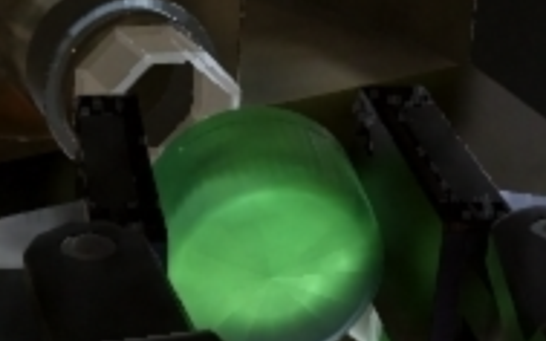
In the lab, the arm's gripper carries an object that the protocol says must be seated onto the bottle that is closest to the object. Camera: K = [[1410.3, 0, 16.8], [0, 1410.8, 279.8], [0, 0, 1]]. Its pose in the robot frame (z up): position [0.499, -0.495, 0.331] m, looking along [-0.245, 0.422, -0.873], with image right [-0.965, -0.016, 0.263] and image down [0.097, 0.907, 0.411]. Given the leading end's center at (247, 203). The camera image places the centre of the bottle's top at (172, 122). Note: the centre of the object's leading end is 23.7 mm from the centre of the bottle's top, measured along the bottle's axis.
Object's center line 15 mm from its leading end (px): (268, 268)
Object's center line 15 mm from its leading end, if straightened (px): (302, 252)
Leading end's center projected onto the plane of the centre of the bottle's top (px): (176, 139)
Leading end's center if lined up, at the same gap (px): (243, 185)

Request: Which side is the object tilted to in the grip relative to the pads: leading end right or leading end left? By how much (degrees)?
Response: 0°

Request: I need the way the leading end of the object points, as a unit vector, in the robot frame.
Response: [-0.24, -0.12, -0.96]

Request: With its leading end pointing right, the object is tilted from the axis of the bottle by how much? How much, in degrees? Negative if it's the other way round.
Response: +14

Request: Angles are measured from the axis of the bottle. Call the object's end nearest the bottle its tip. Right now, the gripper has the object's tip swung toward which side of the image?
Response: Right

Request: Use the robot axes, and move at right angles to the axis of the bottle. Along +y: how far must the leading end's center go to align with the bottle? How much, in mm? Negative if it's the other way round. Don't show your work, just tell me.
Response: -2

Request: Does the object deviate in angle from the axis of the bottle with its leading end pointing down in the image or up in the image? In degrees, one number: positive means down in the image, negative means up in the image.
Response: -7

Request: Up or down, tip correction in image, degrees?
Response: Down 7°

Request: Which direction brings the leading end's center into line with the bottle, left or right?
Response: Left

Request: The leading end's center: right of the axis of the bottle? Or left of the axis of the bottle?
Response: Right

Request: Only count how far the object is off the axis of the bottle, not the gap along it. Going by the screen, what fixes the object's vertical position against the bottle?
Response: Bring it higher

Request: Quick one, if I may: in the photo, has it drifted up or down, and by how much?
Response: Down, 2 mm

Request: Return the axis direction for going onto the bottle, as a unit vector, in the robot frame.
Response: [0.00, 0.00, -1.00]

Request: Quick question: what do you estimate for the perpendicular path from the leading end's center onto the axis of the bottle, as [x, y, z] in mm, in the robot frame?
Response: [0.7, -2.4, 0.0]
